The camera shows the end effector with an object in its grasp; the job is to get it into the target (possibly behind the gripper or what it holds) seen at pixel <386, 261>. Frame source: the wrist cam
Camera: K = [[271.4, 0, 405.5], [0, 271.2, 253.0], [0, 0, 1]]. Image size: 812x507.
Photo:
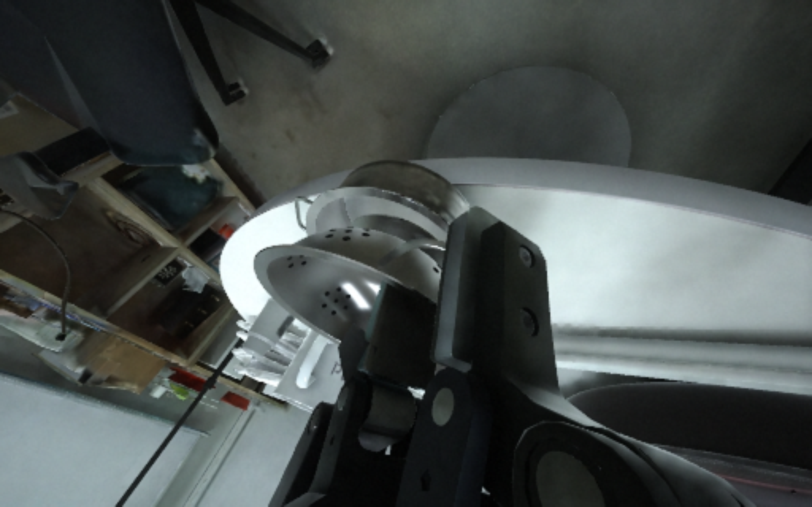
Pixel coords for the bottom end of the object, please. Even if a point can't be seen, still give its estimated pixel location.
(398, 256)
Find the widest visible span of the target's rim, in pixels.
164
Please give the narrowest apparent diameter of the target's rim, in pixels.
93
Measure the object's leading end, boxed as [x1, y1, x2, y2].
[348, 213, 452, 288]
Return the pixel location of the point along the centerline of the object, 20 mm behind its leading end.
(382, 288)
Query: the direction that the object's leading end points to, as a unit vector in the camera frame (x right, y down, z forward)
[0.35, -0.75, 0.56]
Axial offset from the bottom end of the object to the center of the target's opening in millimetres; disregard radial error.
5 mm
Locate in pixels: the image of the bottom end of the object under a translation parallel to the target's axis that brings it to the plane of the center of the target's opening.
(401, 249)
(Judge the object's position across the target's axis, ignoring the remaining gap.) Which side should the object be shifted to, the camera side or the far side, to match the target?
The far side, 17 mm.
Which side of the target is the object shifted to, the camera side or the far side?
The camera side, 17 mm.
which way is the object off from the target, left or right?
right
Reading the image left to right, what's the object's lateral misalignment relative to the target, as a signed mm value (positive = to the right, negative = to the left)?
+4 mm
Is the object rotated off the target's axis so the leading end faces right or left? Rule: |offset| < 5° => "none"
none
